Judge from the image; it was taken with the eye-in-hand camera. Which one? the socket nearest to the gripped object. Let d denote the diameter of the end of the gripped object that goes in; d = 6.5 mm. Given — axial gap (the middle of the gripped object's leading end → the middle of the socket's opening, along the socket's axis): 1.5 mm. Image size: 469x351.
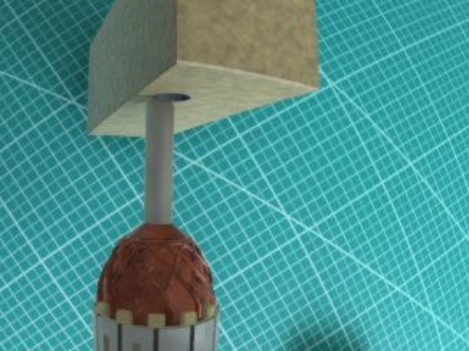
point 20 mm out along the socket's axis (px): (170, 180)
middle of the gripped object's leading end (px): (160, 101)
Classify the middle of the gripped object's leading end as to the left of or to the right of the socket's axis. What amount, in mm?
left, 2.6 mm
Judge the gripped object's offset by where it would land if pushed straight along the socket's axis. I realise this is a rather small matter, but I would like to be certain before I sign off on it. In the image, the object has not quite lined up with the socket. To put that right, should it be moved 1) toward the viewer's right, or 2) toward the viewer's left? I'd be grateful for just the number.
1
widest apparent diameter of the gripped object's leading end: 29 px
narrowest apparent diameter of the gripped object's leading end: 5 px
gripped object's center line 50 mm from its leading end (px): (156, 309)
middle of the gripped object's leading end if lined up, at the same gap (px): (171, 103)
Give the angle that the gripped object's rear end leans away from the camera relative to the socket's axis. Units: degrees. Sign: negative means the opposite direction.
3
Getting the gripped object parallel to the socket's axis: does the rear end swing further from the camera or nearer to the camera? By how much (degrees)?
nearer, 3°
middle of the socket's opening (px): (171, 97)
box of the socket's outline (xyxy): [152, 93, 190, 101]
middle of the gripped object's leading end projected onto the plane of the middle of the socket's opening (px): (160, 95)
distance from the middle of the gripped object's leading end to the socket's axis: 3.3 mm
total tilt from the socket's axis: 3°
